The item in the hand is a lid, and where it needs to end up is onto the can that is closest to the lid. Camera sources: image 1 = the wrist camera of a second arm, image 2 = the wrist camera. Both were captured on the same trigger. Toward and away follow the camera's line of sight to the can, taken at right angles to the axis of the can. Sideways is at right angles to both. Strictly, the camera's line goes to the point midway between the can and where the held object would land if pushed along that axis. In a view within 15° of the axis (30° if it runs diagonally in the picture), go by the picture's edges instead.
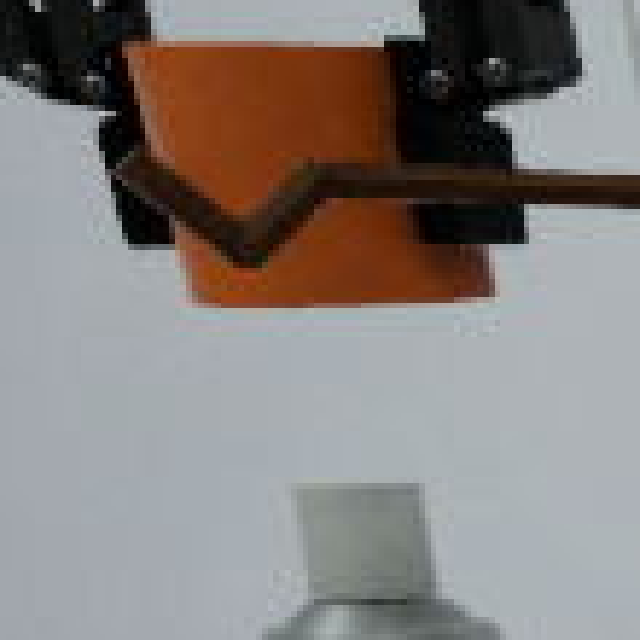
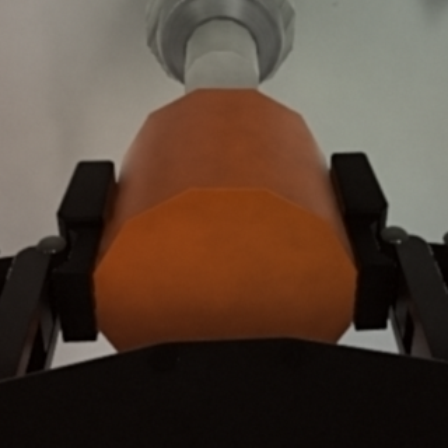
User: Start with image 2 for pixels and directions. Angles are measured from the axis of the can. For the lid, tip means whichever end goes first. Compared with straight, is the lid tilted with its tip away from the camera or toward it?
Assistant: It's tilted with its tip away from the camera.

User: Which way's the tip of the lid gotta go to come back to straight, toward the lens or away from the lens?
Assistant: Toward

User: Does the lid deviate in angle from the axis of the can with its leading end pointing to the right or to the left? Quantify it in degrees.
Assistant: 0 degrees

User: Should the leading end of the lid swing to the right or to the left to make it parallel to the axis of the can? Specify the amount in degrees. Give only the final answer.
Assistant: 0 degrees

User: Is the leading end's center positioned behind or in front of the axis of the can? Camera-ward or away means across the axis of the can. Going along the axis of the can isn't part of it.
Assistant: Behind
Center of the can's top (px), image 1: [356, 482]
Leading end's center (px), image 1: [350, 299]
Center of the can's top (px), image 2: [221, 85]
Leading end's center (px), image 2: [225, 179]
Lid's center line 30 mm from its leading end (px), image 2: [226, 264]
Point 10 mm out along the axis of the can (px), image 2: [222, 105]
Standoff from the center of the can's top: 0.030 m
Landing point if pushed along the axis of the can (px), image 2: [223, 109]
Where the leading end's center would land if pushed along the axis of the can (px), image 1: [382, 480]

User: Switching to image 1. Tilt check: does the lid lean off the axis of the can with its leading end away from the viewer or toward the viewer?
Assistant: Away

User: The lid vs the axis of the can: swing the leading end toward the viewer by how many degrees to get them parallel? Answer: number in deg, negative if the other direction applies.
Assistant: 5
